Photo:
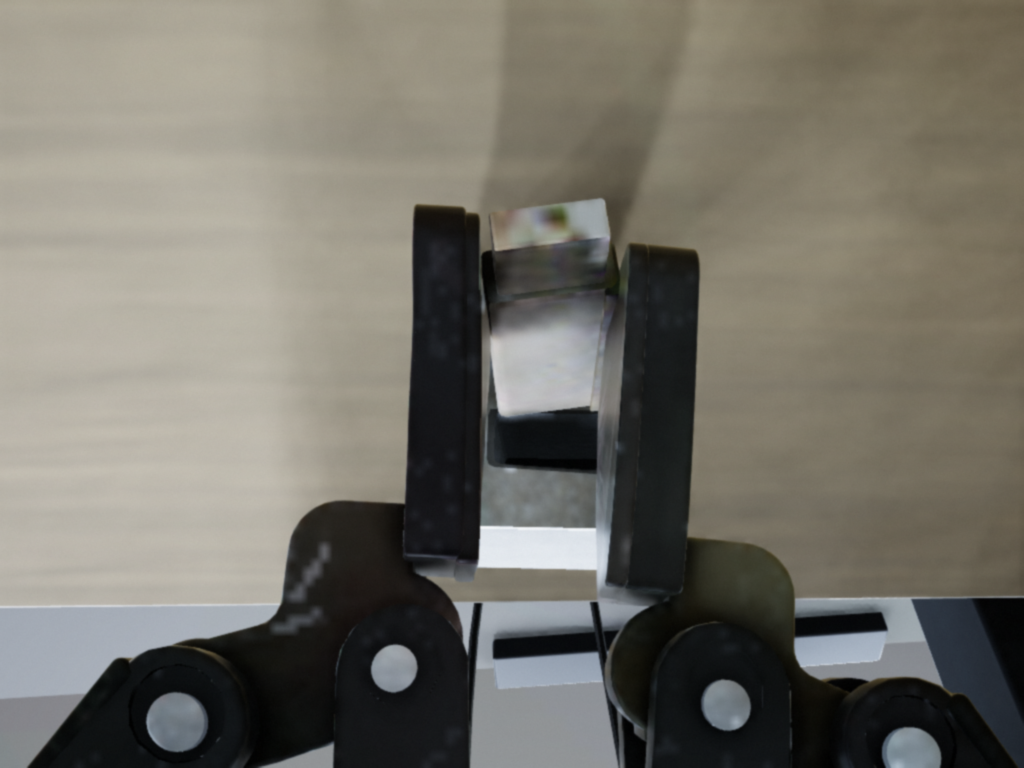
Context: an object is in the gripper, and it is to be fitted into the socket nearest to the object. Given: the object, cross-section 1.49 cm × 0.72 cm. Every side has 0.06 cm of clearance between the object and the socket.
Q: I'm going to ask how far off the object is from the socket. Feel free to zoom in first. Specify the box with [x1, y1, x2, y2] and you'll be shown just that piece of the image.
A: [330, 250, 670, 590]
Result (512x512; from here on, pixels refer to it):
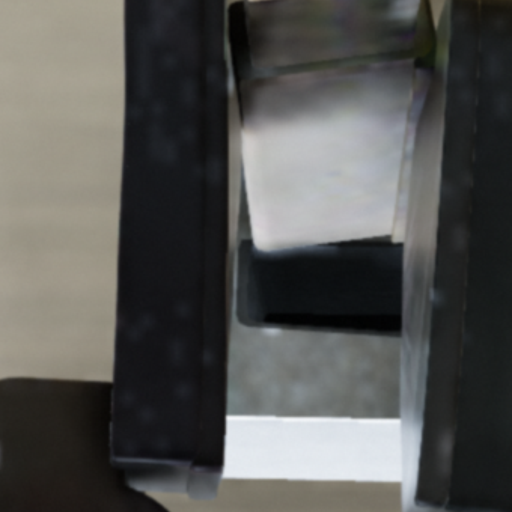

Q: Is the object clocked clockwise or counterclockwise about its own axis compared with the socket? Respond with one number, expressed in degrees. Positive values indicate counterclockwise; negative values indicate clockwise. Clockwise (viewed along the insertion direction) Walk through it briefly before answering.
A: Across its leading end, its midline runs from (251, 226) to (406, 206)
Matched to the socket, that would run from (250, 214) to (407, 217)
So it's rolled about 9° counterclockwise
=> 9

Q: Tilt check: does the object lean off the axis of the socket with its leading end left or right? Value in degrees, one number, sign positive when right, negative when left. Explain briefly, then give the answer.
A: Leading end at (328, 216)
30 mm back along its center line: (331, 96)
If it were straight, that would be at (322, 108)
The difference has a component of 9.5 px right
At about 12.74 px/mm, that's 9.5 / 12.74 = 0.7 mm
Its back end leans asin(0.7 / 30) = 1° that way, so its leading end points left
=> -1

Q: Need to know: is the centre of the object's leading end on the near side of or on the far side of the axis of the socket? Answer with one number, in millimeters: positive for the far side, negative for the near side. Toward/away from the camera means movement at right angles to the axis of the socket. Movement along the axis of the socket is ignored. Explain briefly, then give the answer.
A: Leading end at (328, 216), socket at (331, 288)
Gap along the axis ≈ 3.3 mm
Pushed straight in, it lands at (329, 225)
Its miss has a component of 62.4 px to the far side
Scale that way ≈ 10.06 px/mm
Offset = 62.4 / 10.06 = 6.2 mm
=> 6.2

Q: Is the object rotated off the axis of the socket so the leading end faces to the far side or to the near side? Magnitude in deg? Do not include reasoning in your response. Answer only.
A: 2° to the near side

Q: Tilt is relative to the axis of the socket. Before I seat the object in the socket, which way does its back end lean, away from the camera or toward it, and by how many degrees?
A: Away from the camera, by 2 degrees.
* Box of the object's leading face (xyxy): [248, 171, 411, 254]
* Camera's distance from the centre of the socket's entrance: 16.8 cm
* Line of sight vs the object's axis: 18°
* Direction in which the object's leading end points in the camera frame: [0.02, 0.32, 0.95]
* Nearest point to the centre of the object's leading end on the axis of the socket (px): (330, 279)
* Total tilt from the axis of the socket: 2°
